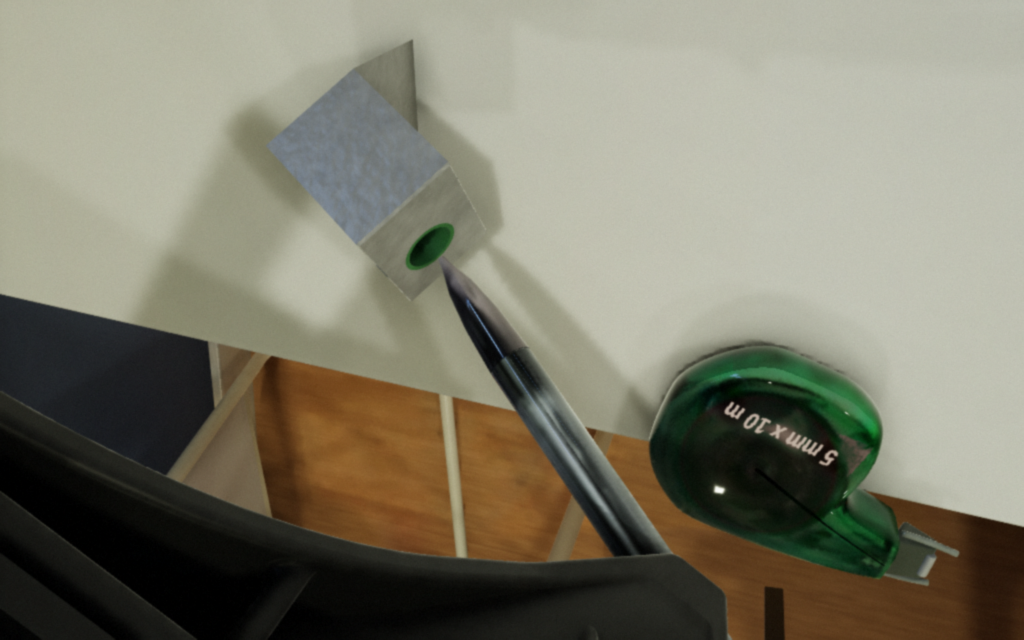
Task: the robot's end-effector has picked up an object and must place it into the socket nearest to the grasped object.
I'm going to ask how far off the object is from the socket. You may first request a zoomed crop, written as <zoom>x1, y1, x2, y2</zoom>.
<zoom>330, 90, 580, 340</zoom>
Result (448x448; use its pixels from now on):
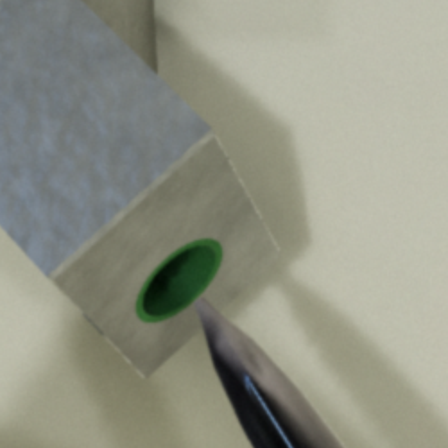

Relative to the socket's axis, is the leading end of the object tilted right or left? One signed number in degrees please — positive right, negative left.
8

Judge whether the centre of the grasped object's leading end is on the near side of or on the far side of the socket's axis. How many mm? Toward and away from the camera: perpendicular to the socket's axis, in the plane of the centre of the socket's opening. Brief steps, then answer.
Leading end at x=199, y=301, socket at x=179, y=281
Gap along the axis ≈ 5.4 mm
Pushed straight in, it lands at x=169, y=270
Its miss has a component of 15.1 px to the near side
Scale that way ≈ 3.99 px/mm
Offset = 15.1 / 3.99 = 3.8 mm
Answer: 3.8 mm to the near side

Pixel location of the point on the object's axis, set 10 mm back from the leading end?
x=245, y=368

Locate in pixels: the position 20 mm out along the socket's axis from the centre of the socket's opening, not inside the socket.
x=290, y=397

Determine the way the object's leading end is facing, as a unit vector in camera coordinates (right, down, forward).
[-0.54, -0.77, 0.34]

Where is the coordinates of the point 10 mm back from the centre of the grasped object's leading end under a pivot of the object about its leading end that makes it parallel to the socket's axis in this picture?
x=255, y=360
